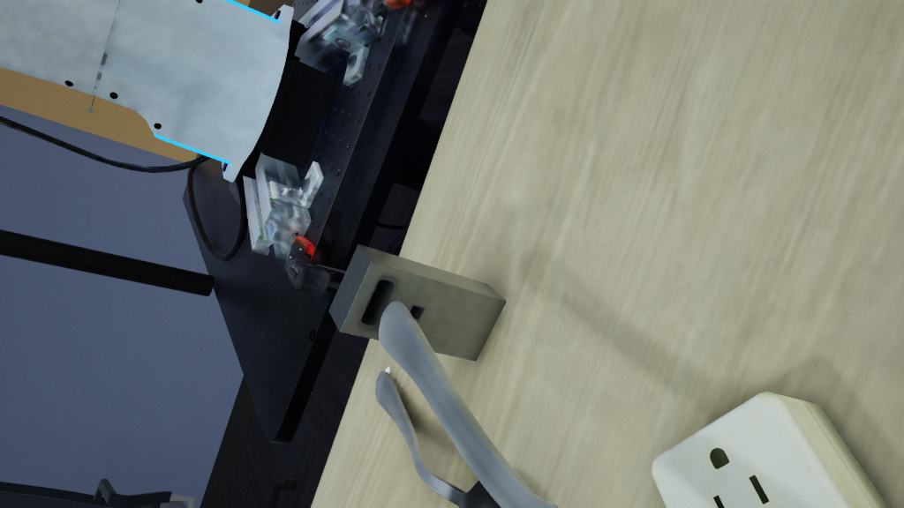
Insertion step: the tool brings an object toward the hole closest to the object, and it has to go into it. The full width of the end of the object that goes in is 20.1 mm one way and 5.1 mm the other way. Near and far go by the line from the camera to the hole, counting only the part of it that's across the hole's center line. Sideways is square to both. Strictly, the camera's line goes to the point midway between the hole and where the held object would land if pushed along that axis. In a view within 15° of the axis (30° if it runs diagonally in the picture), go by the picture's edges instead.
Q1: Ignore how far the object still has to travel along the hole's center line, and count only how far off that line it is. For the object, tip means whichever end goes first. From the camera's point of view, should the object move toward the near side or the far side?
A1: Toward the far side.
